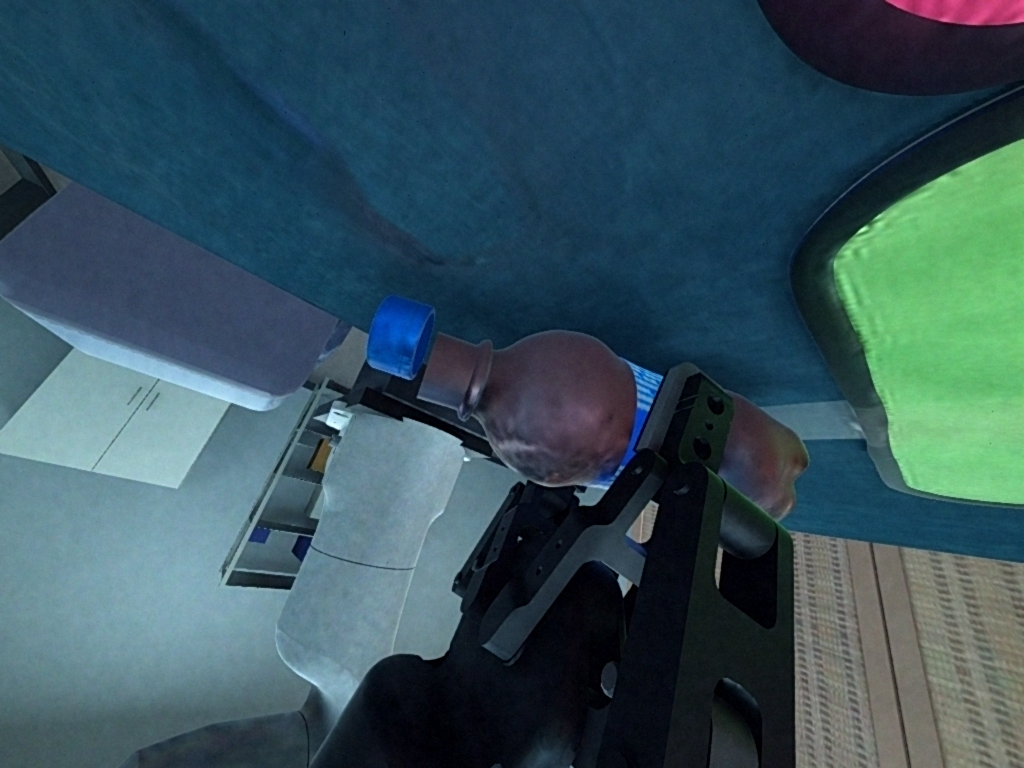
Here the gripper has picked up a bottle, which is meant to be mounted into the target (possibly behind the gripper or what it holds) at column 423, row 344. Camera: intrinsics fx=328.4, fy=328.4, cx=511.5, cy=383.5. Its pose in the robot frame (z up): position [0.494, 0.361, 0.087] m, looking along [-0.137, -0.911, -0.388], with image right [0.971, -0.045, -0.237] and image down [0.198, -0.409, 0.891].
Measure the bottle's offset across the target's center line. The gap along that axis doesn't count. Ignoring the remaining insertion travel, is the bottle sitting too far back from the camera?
No.

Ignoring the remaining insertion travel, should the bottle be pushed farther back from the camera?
Yes.

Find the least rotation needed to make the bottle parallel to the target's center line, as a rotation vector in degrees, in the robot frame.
[0, -2, 5]

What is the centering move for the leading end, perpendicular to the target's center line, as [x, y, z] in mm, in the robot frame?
[-2.0, -6.5, -10.5]

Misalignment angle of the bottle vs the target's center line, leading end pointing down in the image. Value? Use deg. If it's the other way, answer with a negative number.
0

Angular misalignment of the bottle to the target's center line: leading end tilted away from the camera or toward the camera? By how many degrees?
toward, 5°

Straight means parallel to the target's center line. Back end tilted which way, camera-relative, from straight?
Away from the camera.

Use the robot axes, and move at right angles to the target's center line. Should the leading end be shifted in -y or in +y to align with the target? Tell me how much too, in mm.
-y, 6.5 mm
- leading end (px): (426,364)
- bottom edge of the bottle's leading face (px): (415,397)
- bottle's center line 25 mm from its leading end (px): (491,385)
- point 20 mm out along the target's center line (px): (472,360)
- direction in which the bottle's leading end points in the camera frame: [-0.92, -0.31, -0.23]
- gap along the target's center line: 4.8 mm
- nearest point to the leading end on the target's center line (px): (435,348)
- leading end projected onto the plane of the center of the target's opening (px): (413,360)
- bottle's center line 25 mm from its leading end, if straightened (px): (491,385)
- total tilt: 5°
